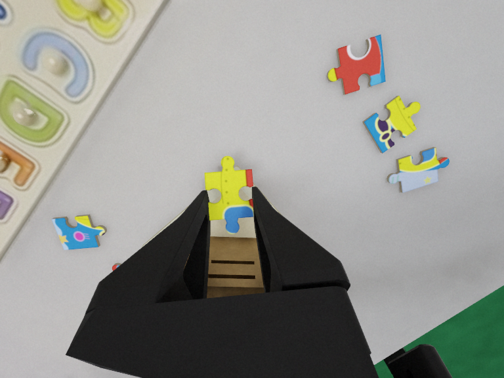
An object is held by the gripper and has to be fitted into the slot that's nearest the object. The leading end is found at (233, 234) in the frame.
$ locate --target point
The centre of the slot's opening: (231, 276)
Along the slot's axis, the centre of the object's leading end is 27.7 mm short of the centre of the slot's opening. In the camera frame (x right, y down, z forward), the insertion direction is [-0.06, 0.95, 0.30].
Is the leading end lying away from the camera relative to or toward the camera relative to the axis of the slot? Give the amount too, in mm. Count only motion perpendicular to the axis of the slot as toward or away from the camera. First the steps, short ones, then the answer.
Leading end at (233, 234), slot at (231, 276)
Gap along the axis ≈ 27.7 mm
Pushed straight in, it lands at (231, 272)
Its miss has a component of 4.1 px away from the camera
Scale that way ≈ 1.07 px/mm
Offset = 4.1 / 1.07 = 3.8 mm
Final answer: away, 3.8 mm
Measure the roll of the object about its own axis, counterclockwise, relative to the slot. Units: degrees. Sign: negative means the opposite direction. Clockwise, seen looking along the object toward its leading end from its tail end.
0
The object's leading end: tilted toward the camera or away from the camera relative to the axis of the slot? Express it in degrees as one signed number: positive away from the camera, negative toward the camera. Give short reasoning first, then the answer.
If it were straight, the object would be seen about 61° from end-on
It's seen about 83° from end-on
Its tail end leans 83 - 61 = 22° away from the camera, so its leading end points toward the camera
Final answer: -22
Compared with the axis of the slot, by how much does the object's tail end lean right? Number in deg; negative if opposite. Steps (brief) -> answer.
Leading end at (233, 234)
30 mm back along its center line: (229, 184)
If it were straight, that would be at (234, 186)
The difference has a component of 5.9 px left
At about 1.72 px/mm, that's 5.9 / 1.72 = 3.4 mm
Its tail end leans asin(3.4 / 30) = 7° that way, so its leading end points right
Final answer: -7
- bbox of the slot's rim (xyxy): [207, 274, 255, 279]
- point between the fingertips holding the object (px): (230, 196)
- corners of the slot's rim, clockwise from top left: (208, 274), (255, 275), (255, 279), (207, 277)
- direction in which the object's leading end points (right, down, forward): [0.08, 0.99, -0.07]
